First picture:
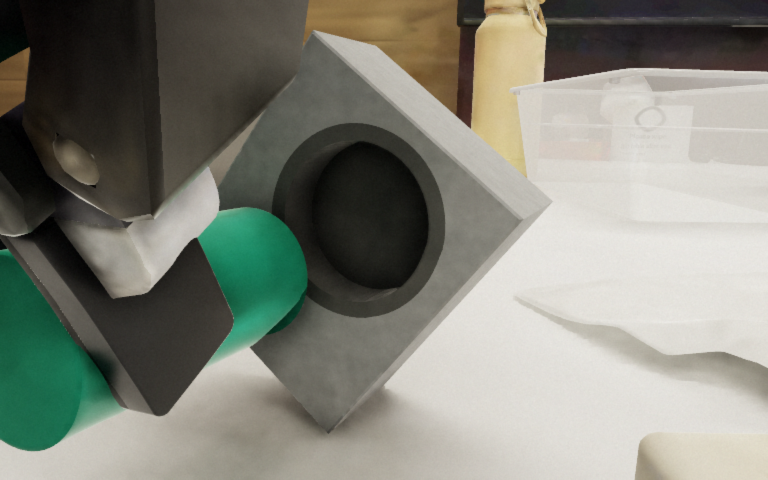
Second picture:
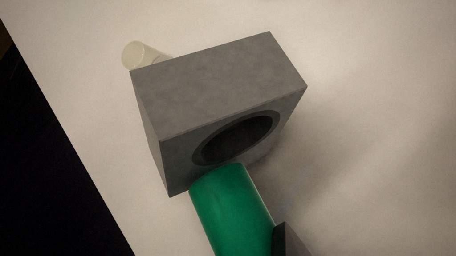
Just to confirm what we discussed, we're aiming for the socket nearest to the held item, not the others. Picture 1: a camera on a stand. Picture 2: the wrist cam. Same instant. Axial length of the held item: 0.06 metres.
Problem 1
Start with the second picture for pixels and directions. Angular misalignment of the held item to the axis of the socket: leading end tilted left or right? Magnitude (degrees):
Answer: 0°

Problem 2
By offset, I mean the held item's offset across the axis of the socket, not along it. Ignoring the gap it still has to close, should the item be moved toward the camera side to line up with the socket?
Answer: Yes

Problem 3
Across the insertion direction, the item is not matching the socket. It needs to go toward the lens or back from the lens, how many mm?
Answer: Toward the lens, 21.1 mm.

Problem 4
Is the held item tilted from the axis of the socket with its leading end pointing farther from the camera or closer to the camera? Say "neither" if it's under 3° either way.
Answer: neither

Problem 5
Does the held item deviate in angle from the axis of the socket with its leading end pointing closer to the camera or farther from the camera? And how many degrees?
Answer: farther, 1°

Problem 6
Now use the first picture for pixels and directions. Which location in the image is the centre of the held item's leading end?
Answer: (253, 272)

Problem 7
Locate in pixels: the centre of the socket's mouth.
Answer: (352, 223)

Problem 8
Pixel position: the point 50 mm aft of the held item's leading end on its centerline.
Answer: (67, 333)

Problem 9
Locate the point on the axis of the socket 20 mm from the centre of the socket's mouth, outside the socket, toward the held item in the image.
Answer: (303, 237)

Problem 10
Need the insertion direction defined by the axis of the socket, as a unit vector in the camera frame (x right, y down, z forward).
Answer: [0.43, -0.17, 0.89]

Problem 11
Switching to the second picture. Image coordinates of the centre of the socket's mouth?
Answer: (237, 140)

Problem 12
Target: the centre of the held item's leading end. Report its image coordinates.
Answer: (216, 178)

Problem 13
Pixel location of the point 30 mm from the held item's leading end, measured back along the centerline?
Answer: (243, 234)

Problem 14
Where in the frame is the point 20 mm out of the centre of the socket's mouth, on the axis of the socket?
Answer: (258, 179)

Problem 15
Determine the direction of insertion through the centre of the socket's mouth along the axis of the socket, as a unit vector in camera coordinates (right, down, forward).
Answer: [-0.44, -0.82, 0.37]

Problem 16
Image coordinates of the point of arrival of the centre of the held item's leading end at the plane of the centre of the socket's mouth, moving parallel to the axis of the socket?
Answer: (211, 168)

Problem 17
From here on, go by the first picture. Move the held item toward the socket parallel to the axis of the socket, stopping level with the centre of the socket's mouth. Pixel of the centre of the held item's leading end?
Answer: (267, 267)
